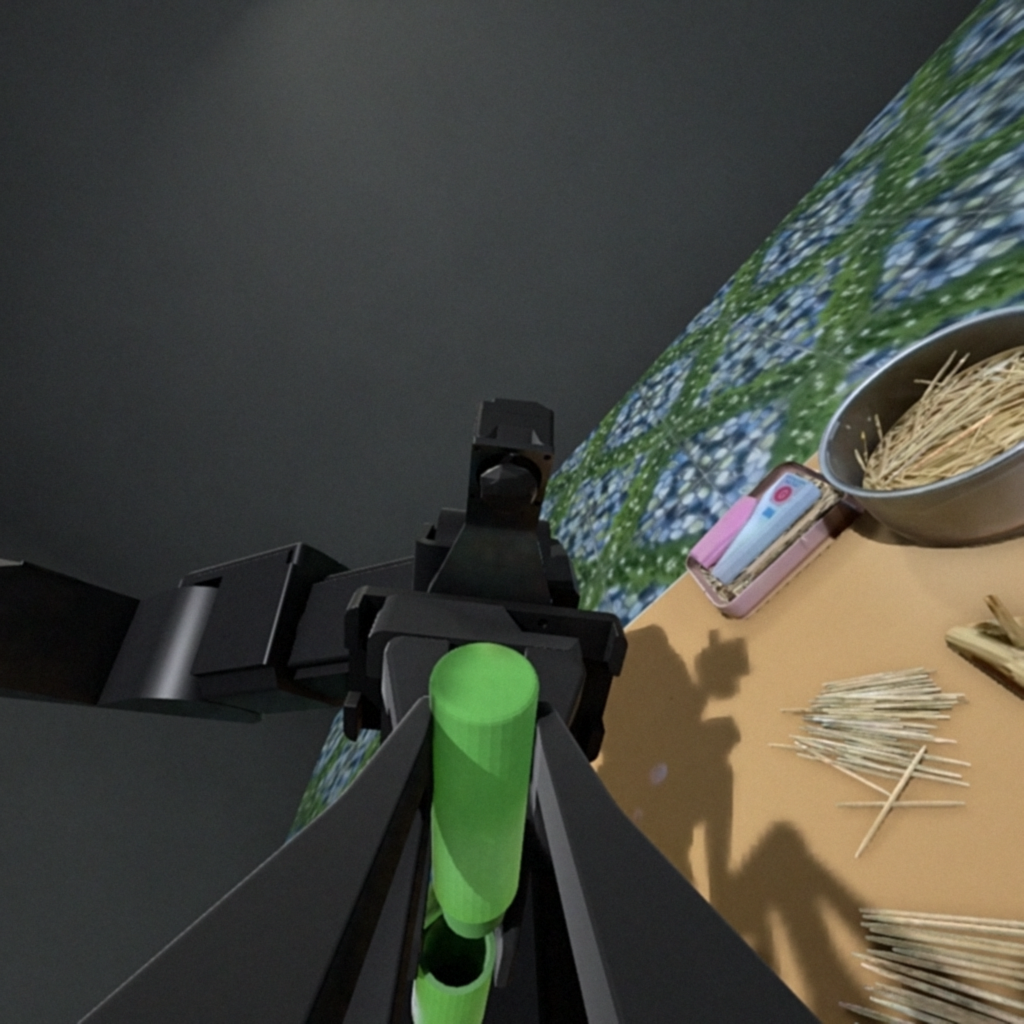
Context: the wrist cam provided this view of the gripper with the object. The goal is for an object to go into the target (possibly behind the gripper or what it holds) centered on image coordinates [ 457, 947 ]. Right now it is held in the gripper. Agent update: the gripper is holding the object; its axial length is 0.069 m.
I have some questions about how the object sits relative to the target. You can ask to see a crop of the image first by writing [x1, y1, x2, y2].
[290, 674, 640, 1024]
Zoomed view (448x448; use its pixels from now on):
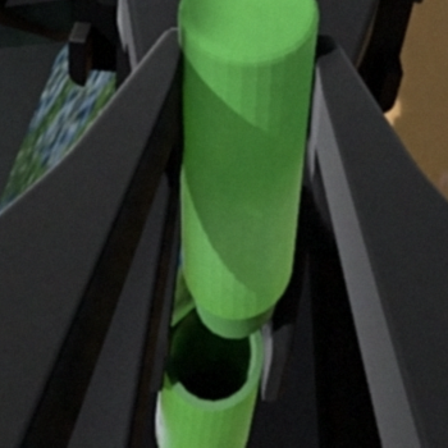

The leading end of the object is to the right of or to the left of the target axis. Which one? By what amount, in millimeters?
Right, 2 mm

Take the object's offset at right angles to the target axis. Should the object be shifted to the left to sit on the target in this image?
Yes

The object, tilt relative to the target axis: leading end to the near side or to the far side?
Far side

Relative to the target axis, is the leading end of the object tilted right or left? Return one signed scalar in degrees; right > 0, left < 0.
4
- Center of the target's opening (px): (213, 349)
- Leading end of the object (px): (236, 291)
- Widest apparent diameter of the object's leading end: 91 px
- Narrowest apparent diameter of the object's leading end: 82 px
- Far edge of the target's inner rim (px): (221, 304)
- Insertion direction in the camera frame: [-0.13, 0.91, 0.39]
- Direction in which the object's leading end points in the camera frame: [-0.06, 0.89, 0.45]
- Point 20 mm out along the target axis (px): (224, 282)

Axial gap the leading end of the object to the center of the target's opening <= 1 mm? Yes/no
No
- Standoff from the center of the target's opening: 18 mm
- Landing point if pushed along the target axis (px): (226, 349)
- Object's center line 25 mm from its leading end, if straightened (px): (252, 196)
